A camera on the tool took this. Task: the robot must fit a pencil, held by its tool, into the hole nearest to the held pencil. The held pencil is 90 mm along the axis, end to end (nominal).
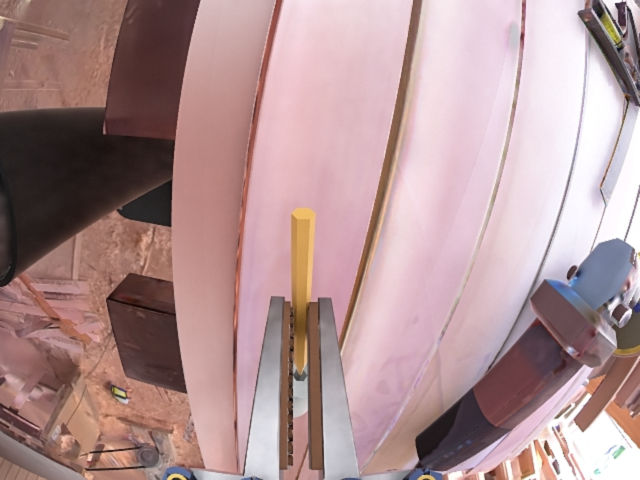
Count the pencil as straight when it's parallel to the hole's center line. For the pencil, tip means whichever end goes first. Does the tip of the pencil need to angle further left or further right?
Further left
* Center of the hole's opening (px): (299, 375)
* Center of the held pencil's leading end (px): (300, 374)
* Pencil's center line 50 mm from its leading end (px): (300, 311)
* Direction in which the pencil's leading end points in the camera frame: [-0.06, 0.80, 0.60]
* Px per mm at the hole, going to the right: 2.1
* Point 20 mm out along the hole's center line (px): (307, 355)
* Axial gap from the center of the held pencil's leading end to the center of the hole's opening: 0 mm
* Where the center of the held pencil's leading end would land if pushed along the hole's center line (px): (299, 375)
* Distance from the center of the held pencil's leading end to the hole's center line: 0 mm
